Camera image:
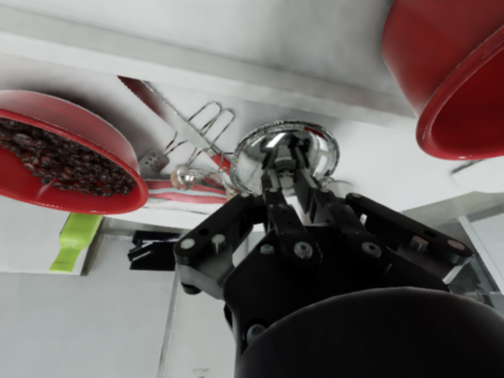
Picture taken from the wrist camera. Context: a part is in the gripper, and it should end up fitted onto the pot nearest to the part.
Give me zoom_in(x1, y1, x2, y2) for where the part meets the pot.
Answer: zoom_in(190, 0, 450, 260)
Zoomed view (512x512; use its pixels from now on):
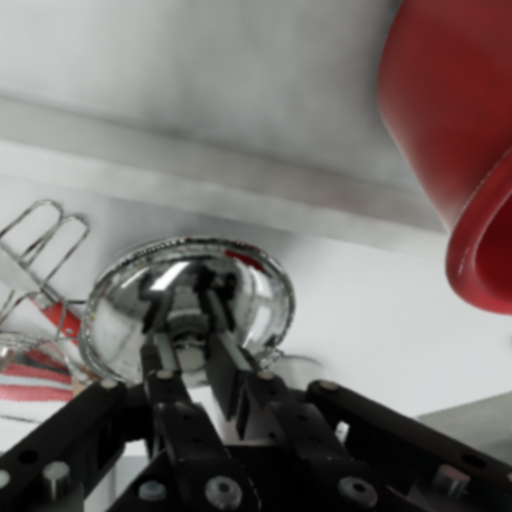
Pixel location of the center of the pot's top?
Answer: x=170, y=348
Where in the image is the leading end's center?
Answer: x=185, y=326
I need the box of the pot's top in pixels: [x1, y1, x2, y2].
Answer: [76, 282, 268, 392]
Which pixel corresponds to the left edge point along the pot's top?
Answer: x=80, y=358
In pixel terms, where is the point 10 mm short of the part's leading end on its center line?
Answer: x=187, y=342
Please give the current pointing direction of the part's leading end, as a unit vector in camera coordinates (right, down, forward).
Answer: [0.00, -0.79, 0.62]
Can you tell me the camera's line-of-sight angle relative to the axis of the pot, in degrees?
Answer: 56
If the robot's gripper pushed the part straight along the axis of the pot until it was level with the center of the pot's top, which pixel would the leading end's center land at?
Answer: x=183, y=312
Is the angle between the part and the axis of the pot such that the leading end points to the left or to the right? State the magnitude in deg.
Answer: 1° left
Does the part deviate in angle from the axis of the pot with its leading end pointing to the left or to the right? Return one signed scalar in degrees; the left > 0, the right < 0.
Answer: +1
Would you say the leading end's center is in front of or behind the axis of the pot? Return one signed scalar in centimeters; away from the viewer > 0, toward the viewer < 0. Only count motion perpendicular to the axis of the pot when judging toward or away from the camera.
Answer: -2.89
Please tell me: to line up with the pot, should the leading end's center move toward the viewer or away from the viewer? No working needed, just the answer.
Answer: away
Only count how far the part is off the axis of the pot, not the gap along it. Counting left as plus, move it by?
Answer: 8.2 mm
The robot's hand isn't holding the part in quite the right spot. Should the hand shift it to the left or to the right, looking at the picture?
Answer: It should shift it to the left.
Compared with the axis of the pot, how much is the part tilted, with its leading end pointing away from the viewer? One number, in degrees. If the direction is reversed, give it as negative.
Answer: +7
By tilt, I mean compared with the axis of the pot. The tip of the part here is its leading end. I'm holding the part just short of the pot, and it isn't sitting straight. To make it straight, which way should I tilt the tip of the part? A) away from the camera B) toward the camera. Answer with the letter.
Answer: B
